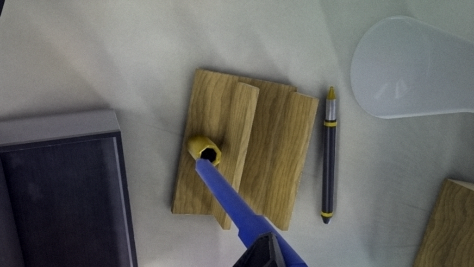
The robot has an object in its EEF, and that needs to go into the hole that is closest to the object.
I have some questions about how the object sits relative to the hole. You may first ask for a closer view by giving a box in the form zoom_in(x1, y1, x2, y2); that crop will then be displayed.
zoom_in(140, 110, 240, 210)
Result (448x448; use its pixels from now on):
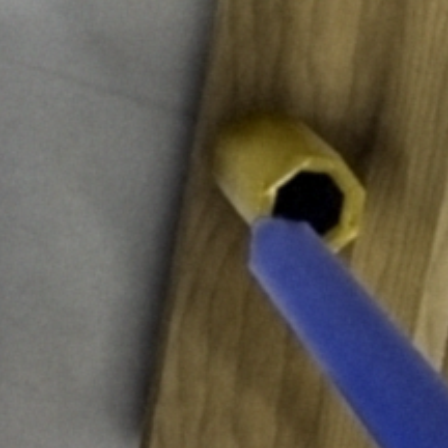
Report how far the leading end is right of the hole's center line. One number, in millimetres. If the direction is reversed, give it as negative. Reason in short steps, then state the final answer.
Leading end at (260, 222), hole at (310, 208)
Gap along the axis ≈ 9.2 mm
Pushed straight in, it lands at (244, 203)
Its miss has a component of 65.9 px left
Scale that way ≈ 6.39 px/mm
Offset = 65.9 / 6.39 = 10.3 mm
Answer: -10.3
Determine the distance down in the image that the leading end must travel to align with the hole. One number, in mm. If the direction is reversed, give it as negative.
+2.0
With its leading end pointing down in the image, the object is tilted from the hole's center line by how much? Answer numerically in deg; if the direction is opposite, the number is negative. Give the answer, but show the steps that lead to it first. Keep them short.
Leading end at (260, 222)
50 mm back along its center line: (360, 348)
If it were straight, that would be at (367, 351)
The difference has a component of 3.6 px up in the image
At about 7.68 px/mm, that's 3.6 / 7.68 = 0.5 mm
Its tail end leans asin(0.5 / 50) = 1° that way, so its leading end points down in the image
Answer: +1
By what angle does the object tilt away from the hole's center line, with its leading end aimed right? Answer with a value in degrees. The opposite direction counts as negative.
+1
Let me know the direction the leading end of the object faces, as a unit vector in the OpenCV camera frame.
[-0.33, -0.24, 0.91]
